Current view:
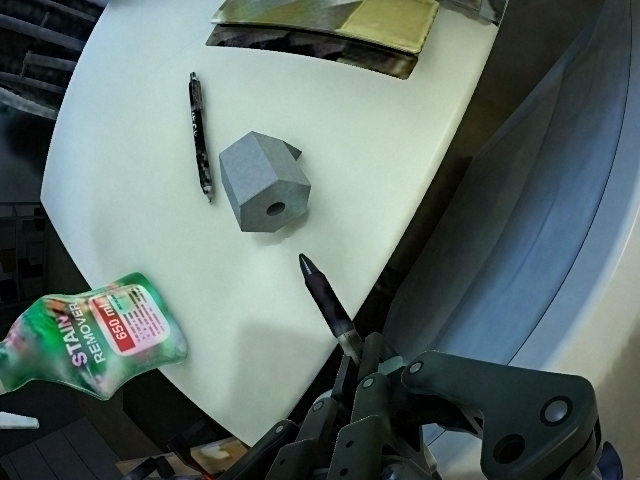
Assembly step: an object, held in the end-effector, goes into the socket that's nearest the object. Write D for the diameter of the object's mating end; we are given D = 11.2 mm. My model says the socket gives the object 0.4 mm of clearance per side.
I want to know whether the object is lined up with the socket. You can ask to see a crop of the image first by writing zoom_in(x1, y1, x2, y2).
zoom_in(220, 120, 400, 300)
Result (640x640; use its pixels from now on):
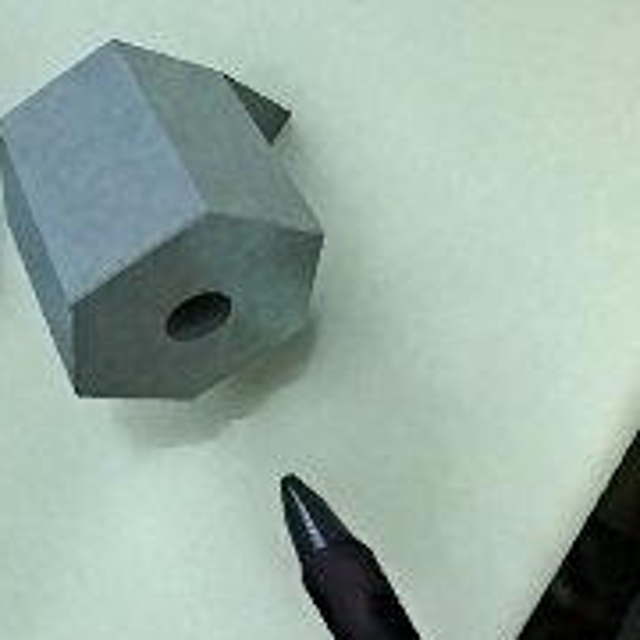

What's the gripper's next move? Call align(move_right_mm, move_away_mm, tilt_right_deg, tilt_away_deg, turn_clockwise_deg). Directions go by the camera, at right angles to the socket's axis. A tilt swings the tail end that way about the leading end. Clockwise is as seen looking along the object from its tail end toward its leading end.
align(-0.5, -2.2, -1, 3, 0)

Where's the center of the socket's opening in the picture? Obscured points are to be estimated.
(198, 317)

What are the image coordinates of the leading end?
(287, 478)

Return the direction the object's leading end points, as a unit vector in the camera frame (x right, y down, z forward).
[-0.46, -0.76, 0.45]

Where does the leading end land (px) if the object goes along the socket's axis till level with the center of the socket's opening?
(204, 322)
